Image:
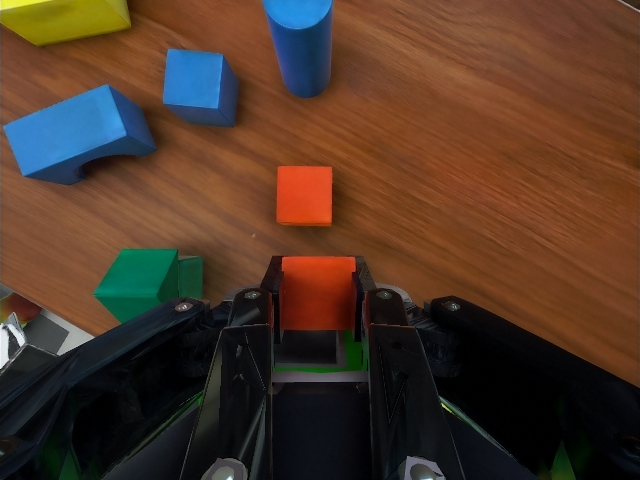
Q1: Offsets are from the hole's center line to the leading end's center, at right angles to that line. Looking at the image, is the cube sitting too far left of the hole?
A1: No

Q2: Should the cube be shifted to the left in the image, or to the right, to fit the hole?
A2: It should be shifted to the left.

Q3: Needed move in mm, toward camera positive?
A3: 6.9 mm

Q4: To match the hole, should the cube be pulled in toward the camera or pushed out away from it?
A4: Pulled in

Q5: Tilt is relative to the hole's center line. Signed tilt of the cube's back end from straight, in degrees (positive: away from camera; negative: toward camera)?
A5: +16°

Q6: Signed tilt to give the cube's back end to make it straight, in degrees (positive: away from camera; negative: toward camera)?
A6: -16°

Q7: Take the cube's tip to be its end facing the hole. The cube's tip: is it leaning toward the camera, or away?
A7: toward
